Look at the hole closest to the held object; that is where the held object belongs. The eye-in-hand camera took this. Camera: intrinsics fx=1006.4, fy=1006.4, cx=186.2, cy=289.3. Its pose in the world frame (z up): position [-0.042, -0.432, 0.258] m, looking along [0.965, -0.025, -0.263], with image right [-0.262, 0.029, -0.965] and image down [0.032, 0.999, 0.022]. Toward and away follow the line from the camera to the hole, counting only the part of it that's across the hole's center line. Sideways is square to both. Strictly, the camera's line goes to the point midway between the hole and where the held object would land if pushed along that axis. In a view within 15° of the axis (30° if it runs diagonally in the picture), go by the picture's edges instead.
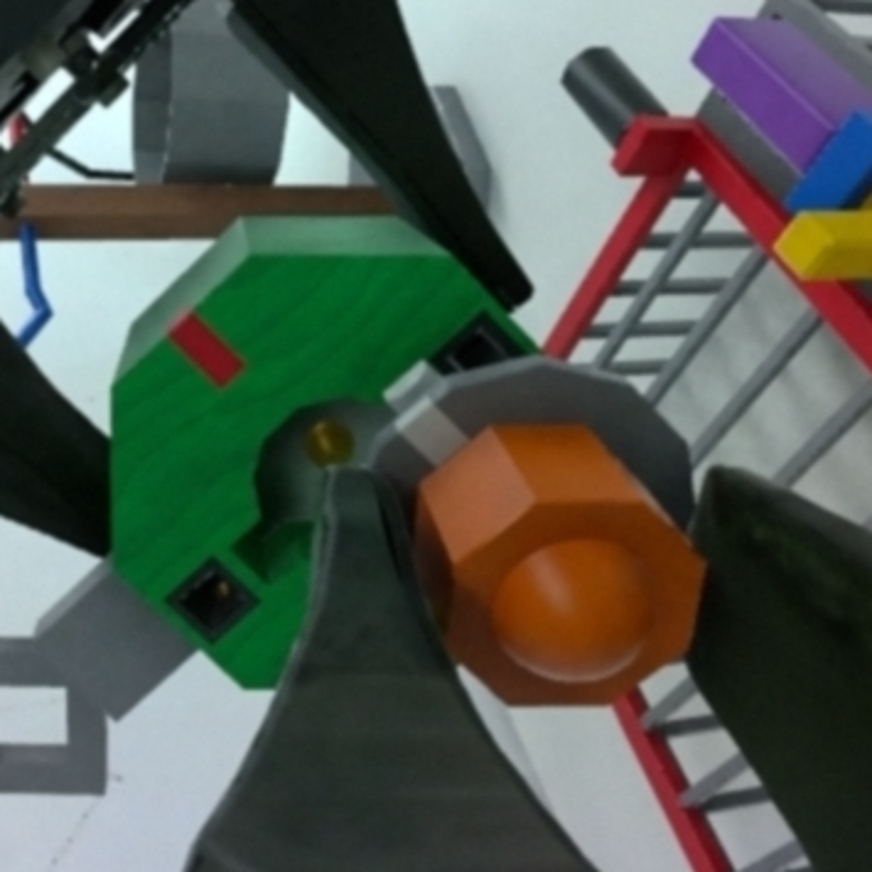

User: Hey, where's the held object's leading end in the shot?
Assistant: [486, 456]

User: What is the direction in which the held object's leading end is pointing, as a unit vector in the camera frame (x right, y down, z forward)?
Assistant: [0.00, -0.34, 0.94]

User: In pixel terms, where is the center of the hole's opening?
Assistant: [343, 483]

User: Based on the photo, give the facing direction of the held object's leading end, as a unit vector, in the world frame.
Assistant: [0.90, -0.36, -0.25]

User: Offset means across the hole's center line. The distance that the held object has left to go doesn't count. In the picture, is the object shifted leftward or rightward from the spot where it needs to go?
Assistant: It's shifted rightward.

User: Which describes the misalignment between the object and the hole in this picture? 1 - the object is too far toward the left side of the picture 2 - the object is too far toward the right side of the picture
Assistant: 2

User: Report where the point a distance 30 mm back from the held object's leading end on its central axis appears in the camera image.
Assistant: [567, 596]

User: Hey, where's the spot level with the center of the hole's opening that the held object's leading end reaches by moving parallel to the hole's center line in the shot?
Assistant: [472, 438]

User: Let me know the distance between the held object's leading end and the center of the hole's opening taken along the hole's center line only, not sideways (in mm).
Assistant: 7.0 mm

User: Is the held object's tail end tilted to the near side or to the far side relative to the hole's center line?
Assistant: far side

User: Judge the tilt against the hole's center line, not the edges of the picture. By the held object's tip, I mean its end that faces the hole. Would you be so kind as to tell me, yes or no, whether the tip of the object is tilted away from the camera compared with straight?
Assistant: No

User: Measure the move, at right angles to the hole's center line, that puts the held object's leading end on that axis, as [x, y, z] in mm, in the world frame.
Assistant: [6.5, 6.1, 17.1]

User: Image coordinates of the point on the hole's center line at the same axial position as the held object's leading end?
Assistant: [350, 503]
